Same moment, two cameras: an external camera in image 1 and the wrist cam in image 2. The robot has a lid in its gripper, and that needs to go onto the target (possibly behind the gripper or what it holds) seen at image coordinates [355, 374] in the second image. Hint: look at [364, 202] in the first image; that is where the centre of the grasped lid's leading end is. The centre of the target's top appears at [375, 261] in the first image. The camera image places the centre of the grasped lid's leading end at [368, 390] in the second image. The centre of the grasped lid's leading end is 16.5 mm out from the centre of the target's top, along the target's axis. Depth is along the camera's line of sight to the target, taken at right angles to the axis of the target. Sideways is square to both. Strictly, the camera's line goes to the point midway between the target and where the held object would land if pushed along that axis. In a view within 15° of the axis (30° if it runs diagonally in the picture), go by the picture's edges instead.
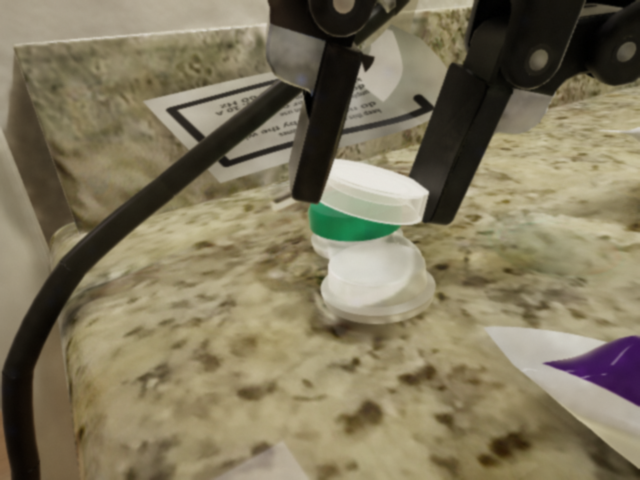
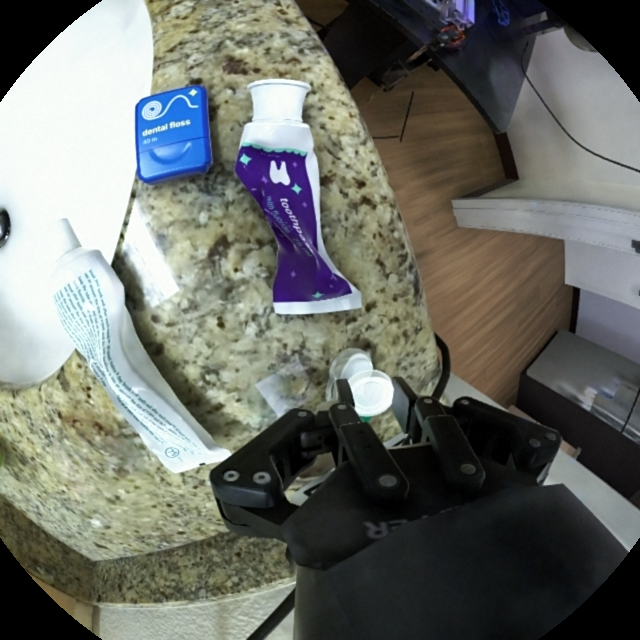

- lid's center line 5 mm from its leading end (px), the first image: [369, 184]
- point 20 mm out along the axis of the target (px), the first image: [372, 193]
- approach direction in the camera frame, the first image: [0.09, 0.90, 0.42]
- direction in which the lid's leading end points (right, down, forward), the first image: [-0.23, 0.91, 0.35]
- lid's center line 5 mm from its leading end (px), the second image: [369, 395]
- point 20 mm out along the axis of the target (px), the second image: [369, 389]
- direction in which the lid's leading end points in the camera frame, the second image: [0.00, -0.35, 0.94]
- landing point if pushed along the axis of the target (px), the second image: [357, 378]
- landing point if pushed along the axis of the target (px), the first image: [367, 255]
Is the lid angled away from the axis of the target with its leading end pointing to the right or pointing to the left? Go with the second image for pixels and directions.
right
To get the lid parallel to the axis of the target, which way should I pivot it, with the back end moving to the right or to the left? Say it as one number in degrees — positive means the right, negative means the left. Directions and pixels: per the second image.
+16
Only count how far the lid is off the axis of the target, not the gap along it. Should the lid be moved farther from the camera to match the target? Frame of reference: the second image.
No
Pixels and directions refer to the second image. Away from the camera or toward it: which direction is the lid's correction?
Toward the camera.
